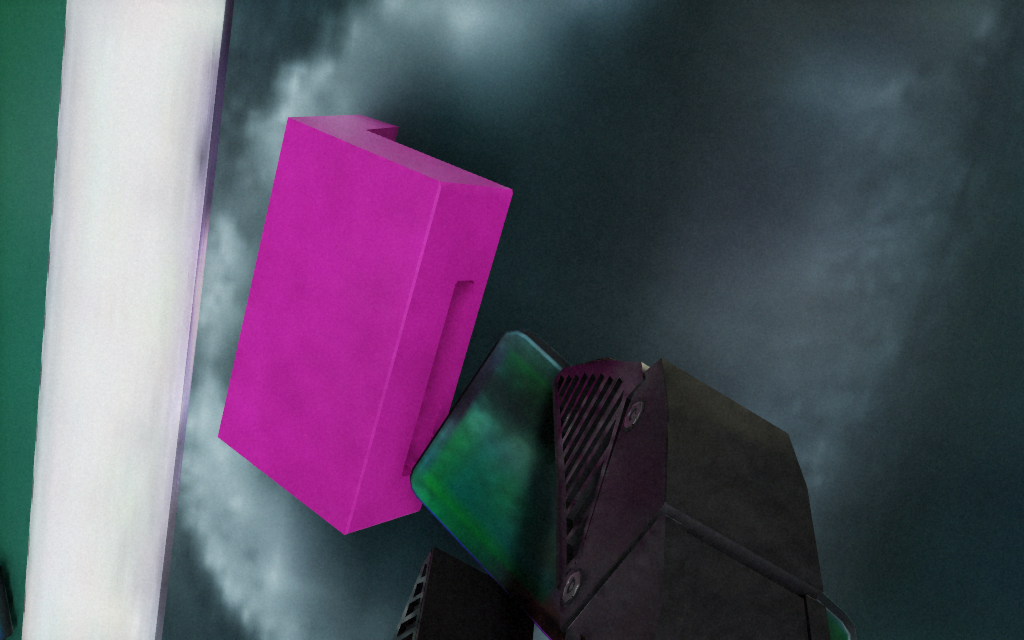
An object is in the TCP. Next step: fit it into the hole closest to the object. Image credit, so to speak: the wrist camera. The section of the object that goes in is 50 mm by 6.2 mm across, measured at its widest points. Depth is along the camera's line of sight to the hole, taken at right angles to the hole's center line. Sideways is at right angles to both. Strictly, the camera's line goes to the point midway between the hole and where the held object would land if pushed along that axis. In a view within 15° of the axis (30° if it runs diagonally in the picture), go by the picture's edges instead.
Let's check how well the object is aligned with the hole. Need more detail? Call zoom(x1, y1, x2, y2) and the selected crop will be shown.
zoom(240, 150, 680, 590)
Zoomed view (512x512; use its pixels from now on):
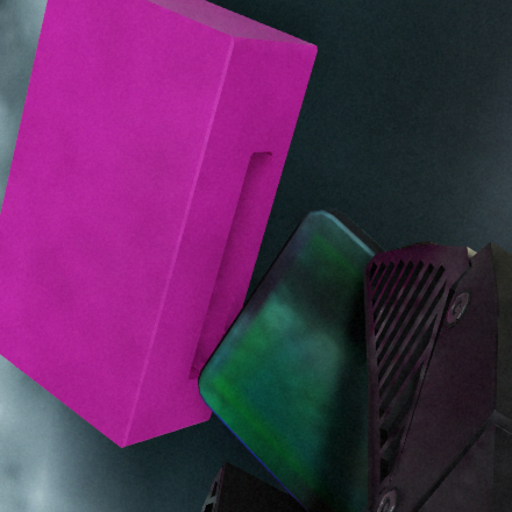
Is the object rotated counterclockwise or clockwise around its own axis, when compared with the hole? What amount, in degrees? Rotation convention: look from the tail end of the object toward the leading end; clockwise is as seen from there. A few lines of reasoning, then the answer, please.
Across its leading end, its midline runs from x=200, y=378 to x=317, y=204
Matched to the hole, that would run from x=204, y=377 to x=313, y=205
So it's rolled about 3° clockwise
=> 3° clockwise
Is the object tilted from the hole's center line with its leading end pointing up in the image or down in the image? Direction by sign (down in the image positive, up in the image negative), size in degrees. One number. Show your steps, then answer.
Leading end at x=256, y=295
20 mm back along its center line: x=325, y=362
If it were straight, that would be at x=332, y=340
The difference has a component of 23.4 px down in the image
At about 5.23 px/mm, that's 23.4 / 5.23 = 4.5 mm
Its tail end leans asin(4.5 / 20) = 13° that way, so its leading end points up in the image
=> -13
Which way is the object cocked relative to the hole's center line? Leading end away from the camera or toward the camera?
toward
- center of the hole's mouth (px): x=230, y=268
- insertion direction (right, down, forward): [-0.75, -0.38, 0.54]
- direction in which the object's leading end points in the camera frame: [-0.69, -0.62, 0.37]
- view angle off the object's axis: 70°
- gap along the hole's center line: 9.1 mm
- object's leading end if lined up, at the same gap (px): x=262, y=287
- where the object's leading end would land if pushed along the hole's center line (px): x=224, y=275
